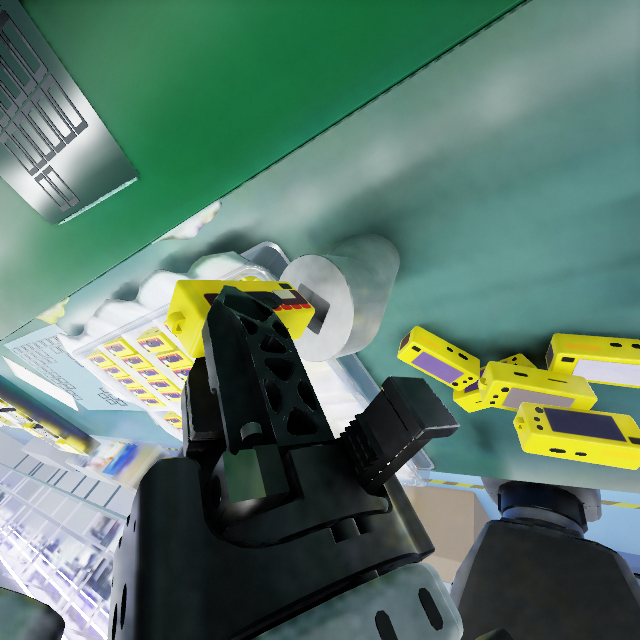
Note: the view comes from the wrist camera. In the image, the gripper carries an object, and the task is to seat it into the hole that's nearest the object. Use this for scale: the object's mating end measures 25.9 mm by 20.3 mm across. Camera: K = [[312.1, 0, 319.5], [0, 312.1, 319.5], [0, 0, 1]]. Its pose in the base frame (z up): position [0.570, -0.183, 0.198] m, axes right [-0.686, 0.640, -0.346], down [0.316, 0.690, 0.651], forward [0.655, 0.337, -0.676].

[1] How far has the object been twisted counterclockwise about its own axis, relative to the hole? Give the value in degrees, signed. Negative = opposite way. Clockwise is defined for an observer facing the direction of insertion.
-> -9
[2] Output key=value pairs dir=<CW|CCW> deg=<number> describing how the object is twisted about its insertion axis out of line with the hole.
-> dir=CW deg=9
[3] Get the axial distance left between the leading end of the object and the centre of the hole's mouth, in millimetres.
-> 18 mm
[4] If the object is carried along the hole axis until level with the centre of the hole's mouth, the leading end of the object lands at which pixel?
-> [317, 308]
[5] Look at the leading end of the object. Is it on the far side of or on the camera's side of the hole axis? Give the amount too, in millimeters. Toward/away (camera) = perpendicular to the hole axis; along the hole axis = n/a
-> camera's side, 7 mm
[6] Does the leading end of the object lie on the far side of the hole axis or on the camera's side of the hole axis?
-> camera's side
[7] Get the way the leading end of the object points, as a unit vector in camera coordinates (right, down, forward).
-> [0.65, -0.08, 0.76]
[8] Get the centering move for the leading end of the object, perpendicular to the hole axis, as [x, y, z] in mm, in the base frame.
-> [6.3, -1.4, -1.1]
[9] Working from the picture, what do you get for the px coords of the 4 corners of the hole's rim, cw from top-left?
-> [300, 282], [331, 304], [318, 336], [289, 312]
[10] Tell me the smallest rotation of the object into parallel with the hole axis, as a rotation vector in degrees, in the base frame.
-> [0, 1, 1]
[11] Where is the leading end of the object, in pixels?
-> [294, 309]
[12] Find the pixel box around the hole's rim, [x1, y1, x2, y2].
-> [289, 282, 331, 336]
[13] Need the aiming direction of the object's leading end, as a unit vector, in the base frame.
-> [0.03, 0.62, -0.79]
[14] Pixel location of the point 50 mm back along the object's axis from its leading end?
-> [207, 316]
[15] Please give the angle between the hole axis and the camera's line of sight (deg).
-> 44 degrees
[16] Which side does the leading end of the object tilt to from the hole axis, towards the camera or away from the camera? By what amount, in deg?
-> away, 1 degree
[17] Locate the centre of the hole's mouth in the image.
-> [309, 308]
